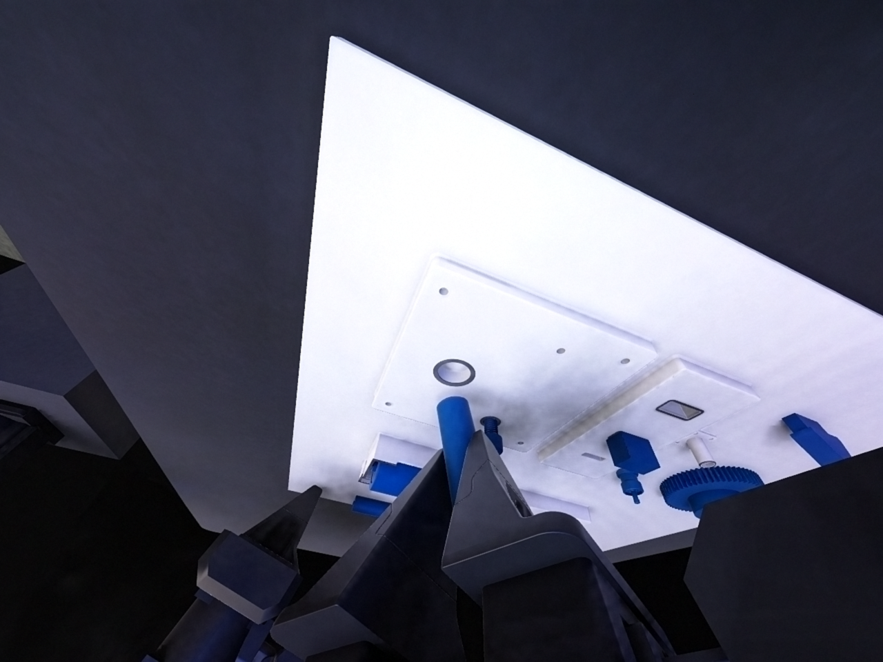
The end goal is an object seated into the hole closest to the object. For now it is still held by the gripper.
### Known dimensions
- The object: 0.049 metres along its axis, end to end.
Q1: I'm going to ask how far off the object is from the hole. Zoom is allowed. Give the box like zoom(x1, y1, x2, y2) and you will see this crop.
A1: zoom(400, 330, 550, 480)
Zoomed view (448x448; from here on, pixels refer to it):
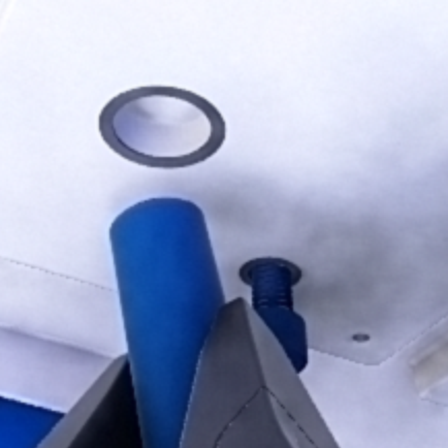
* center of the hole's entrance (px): (161, 129)
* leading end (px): (156, 224)
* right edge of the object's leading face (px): (203, 219)
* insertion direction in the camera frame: [0.10, -0.67, 0.74]
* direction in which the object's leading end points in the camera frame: [-0.15, -0.66, 0.74]

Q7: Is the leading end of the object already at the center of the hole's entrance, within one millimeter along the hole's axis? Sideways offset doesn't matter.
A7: no
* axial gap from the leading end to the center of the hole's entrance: 14.6 mm
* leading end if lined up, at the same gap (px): (155, 199)
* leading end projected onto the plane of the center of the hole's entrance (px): (162, 155)

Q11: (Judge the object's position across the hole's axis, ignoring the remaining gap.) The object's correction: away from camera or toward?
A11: Toward the camera.

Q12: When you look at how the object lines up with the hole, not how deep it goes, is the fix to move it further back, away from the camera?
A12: No

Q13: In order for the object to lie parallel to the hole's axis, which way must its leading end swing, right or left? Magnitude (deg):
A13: 14.0 degrees right

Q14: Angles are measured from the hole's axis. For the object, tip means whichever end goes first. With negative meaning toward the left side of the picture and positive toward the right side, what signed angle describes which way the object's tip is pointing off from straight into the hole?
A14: -14.0°

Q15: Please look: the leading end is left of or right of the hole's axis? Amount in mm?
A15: 0.4 mm right
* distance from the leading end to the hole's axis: 7.2 mm
